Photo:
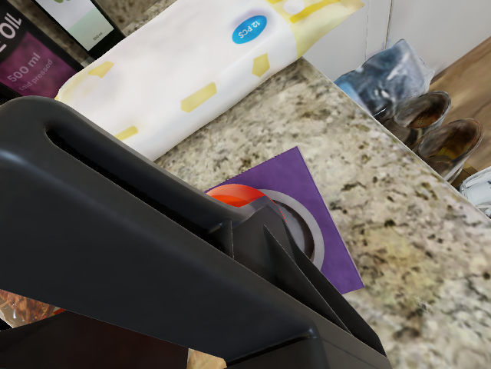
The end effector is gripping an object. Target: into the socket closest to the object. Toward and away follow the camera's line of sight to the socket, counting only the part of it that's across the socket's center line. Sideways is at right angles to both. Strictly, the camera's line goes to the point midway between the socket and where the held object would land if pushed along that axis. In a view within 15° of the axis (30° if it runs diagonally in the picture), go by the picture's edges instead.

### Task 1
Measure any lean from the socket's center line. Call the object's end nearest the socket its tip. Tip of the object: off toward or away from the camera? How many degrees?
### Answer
Toward, 4°

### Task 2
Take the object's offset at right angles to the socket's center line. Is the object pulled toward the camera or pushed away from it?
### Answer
pulled

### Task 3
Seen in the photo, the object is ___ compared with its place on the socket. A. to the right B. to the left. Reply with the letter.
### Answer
B

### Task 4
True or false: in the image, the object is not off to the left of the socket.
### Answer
False

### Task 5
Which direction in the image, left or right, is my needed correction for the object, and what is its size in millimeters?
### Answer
Right, 16.0 mm
